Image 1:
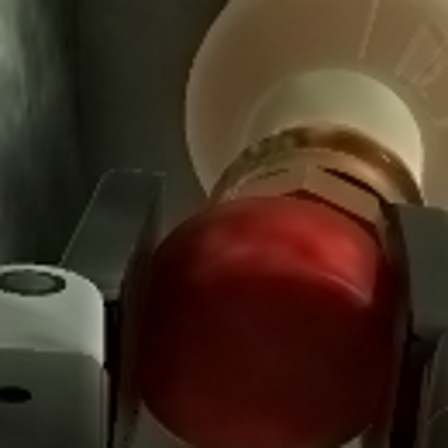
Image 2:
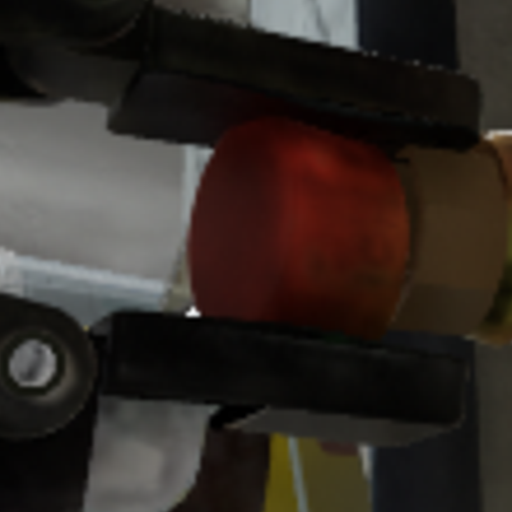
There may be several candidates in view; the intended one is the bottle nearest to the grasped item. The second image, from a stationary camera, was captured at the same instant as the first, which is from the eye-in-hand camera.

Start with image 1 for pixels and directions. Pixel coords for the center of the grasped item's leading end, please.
x=266, y=296

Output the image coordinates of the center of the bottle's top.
x=295, y=286

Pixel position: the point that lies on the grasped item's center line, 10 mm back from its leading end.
x=257, y=354

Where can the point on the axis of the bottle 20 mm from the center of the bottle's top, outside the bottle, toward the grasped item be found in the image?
x=279, y=359

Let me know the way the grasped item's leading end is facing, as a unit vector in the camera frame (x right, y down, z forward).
[0.13, -0.51, 0.85]

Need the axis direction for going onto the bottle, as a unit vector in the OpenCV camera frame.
[0.14, -0.29, 0.95]

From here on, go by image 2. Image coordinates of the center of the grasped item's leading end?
x=344, y=253

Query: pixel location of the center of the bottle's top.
x=388, y=234

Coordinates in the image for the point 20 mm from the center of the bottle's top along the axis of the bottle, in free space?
x=211, y=215

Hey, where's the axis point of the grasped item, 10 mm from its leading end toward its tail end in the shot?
x=265, y=238

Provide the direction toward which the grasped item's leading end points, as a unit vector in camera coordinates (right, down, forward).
[0.81, 0.23, 0.54]

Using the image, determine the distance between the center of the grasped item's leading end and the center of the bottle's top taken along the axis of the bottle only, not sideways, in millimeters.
4.9 mm

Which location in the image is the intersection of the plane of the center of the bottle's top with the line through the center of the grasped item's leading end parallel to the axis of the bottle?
x=387, y=258

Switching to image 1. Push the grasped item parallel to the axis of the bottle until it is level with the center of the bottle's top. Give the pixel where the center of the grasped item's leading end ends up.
x=271, y=281

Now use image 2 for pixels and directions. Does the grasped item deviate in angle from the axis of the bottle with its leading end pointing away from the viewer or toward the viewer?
Away

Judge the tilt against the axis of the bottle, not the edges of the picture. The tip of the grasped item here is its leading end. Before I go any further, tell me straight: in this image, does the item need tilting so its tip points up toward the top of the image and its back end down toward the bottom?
Yes

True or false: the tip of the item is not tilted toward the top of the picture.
True

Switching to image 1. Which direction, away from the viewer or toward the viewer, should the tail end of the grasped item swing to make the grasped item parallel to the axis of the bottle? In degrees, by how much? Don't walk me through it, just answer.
Toward, 13°

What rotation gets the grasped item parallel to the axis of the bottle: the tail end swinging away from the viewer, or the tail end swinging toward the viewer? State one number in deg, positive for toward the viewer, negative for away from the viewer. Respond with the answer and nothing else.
13

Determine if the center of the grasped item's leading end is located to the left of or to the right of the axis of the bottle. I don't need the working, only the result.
Left

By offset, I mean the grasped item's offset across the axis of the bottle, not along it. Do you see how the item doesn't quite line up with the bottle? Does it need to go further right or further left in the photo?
It needs to go further right.
